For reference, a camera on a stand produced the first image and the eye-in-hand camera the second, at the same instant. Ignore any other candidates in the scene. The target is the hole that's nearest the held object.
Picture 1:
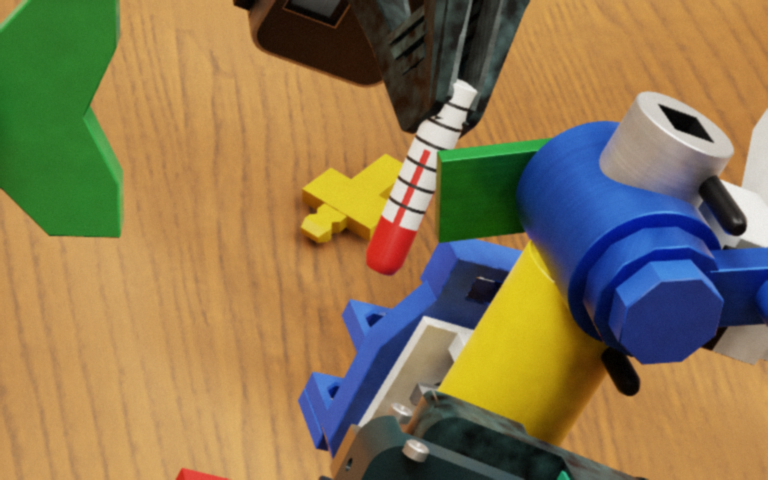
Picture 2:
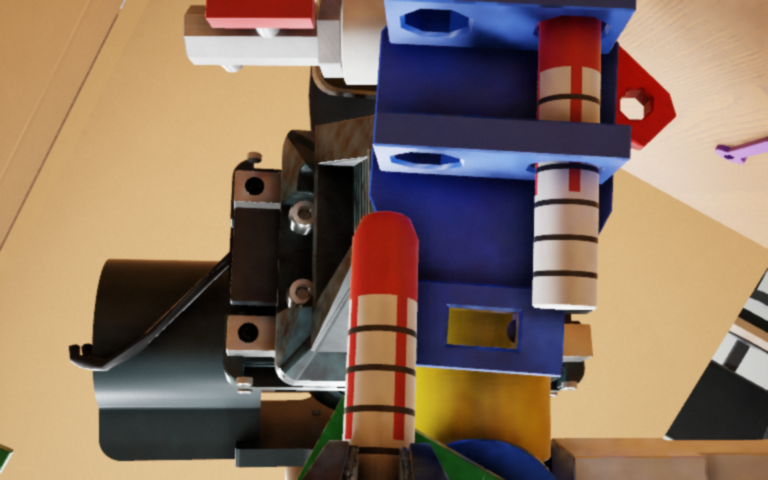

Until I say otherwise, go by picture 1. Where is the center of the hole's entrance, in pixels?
(387, 325)
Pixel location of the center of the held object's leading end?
(379, 269)
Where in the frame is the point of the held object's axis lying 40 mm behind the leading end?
(449, 107)
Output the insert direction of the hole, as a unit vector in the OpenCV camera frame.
[-0.43, 0.80, 0.42]
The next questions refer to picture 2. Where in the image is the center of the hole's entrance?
(427, 160)
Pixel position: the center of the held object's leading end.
(386, 219)
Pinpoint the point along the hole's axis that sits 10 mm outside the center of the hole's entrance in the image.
(423, 228)
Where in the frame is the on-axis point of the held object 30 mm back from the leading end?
(378, 442)
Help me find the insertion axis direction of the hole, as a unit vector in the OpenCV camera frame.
[0.06, -0.99, 0.11]
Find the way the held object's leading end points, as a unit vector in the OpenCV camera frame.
[0.03, -0.94, 0.34]
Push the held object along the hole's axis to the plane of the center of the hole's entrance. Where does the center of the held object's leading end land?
(390, 149)
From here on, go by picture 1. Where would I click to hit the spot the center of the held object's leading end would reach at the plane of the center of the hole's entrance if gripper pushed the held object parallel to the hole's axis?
(360, 304)
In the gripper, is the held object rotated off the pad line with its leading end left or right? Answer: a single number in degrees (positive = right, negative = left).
0
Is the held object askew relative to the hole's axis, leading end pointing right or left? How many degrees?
right, 5 deg
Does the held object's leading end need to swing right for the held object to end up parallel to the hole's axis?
no
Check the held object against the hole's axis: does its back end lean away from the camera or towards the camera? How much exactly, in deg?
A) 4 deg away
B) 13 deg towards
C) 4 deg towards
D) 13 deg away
D
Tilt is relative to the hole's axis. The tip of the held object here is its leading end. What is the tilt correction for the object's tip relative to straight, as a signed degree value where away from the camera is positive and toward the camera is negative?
+13°
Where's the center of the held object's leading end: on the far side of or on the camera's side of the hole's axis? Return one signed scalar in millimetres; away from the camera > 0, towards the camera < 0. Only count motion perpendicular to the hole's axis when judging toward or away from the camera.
3
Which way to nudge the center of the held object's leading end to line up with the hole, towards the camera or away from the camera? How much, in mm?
towards, 3 mm
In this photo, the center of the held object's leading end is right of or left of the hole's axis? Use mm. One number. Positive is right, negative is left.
-8
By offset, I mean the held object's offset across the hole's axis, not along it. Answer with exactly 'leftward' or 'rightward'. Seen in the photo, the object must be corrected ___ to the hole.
rightward
